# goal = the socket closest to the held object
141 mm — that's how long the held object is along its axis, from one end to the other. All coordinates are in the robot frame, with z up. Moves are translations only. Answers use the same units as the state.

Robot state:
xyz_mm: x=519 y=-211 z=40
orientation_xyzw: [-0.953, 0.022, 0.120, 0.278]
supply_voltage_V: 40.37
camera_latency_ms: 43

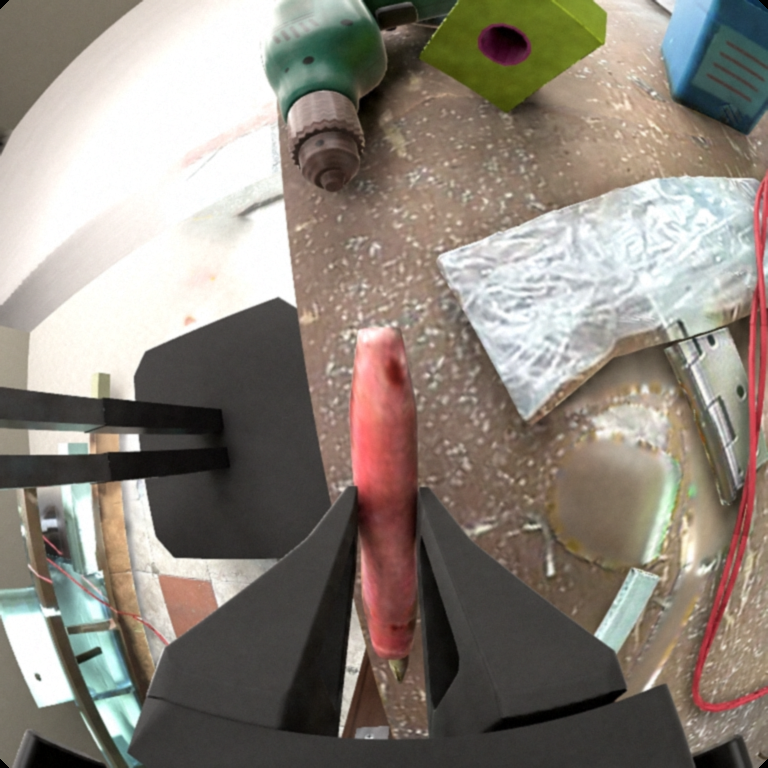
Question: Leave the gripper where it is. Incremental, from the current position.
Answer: x=0 y=0 z=0
